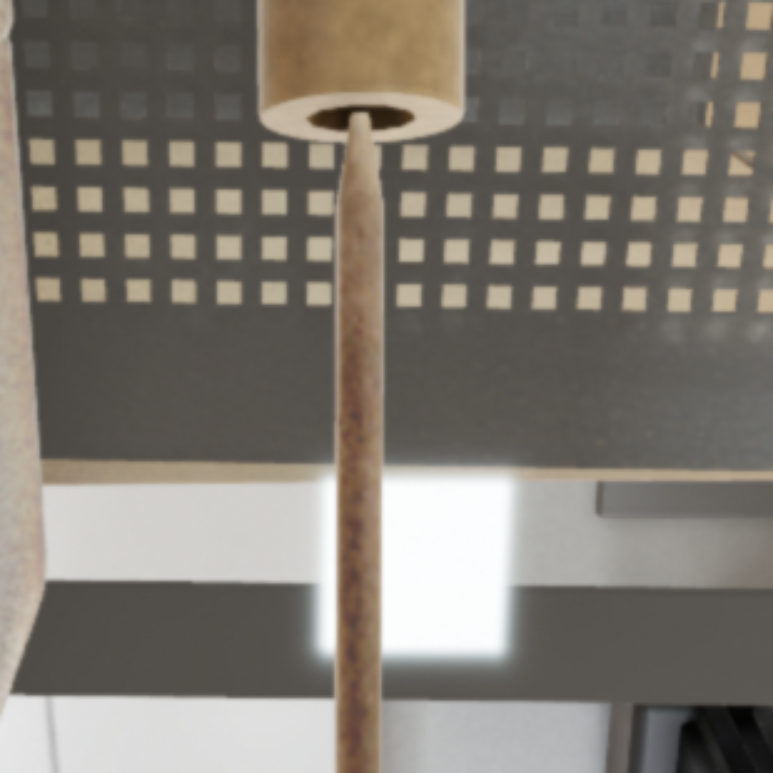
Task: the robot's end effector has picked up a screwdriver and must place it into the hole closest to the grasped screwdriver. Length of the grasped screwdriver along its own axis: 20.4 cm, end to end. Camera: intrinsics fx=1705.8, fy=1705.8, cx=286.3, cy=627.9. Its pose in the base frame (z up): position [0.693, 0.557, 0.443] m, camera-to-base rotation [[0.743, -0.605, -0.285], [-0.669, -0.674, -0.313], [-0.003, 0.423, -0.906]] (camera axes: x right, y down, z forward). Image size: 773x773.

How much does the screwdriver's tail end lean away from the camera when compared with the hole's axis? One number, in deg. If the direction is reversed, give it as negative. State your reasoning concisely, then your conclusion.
If it were straight, the screwdriver would be seen about 76° from end-on
It's seen about 75° from end-on
Its tail end leans 76 - 75 = 1° toward the camera, so its leading end points away from the camera
Answer: -1
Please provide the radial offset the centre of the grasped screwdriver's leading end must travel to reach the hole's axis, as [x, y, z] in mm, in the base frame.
[-1.8, -2.6, -7.6]
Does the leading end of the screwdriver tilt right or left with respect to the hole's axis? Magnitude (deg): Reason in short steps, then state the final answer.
Leading end at (360, 114)
50 mm back along its center line: (355, 680)
If it were straight, that would be at (361, 680)
The difference has a component of 6.4 px left
At about 11.19 px/mm, that's 6.4 / 11.19 = 0.6 mm
Its tail end leans asin(0.6 / 50) = 1° that way, so its leading end points right
Answer: Right, 1°
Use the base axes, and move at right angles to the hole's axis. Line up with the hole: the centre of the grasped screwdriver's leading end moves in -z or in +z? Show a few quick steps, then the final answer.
Move right ≈ 0.1 mm, along [0.76, -0.65, 0.04]
Move away from the camera ≈ 8.2 mm, along [-0.22, -0.31, -0.92]
z: 0.1 × 0.04 + 8.2 × -0.92 = -7.5 mm
Answer: -z
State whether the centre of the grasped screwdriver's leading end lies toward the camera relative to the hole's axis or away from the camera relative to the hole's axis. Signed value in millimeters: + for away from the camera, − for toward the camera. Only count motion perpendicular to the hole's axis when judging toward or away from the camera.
-8.2
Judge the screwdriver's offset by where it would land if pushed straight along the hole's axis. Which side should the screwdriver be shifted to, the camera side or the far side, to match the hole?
The far side, 8.2 mm.
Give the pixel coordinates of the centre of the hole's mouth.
(361, 118)
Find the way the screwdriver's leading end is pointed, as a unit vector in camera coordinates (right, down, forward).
[0.01, -1.00, -0.04]
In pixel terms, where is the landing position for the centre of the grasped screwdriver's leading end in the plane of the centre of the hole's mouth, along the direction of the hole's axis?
(360, 95)
